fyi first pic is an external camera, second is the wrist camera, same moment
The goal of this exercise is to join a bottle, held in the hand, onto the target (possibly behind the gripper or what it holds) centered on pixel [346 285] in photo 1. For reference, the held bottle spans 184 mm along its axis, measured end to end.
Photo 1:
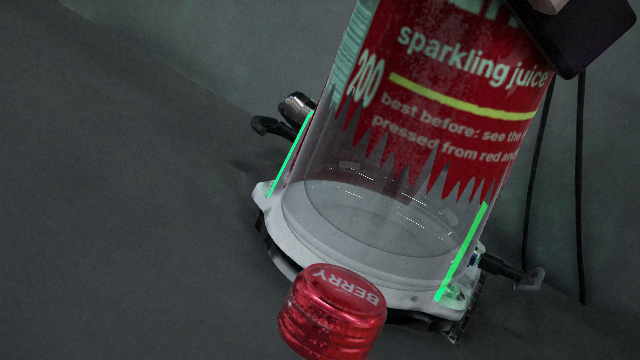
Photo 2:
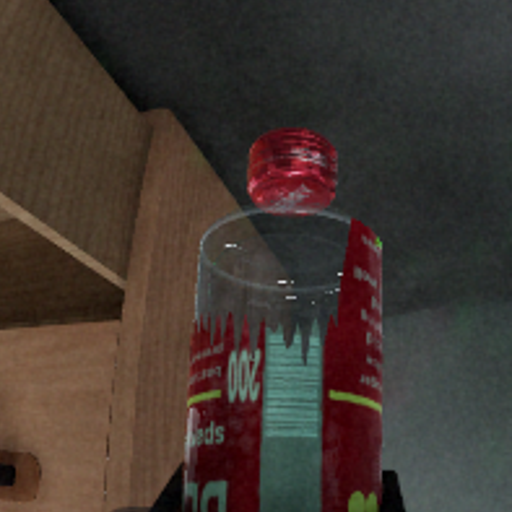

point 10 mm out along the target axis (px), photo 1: (361, 256)
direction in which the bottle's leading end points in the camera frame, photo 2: [0.02, -0.96, 0.29]
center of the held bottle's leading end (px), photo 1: (368, 242)
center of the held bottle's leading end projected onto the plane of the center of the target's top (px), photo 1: (348, 285)
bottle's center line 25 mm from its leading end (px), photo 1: (401, 162)
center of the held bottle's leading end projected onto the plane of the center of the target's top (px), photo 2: (292, 201)
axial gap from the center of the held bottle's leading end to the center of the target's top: 14.2 mm
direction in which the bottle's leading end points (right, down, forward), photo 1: [-0.33, 0.87, 0.38]
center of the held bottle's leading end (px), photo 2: (290, 242)
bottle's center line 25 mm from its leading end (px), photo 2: (287, 319)
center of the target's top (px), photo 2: (291, 200)
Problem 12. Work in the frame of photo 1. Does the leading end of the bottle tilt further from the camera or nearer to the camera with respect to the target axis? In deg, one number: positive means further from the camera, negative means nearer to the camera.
2
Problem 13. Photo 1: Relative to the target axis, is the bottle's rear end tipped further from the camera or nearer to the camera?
nearer
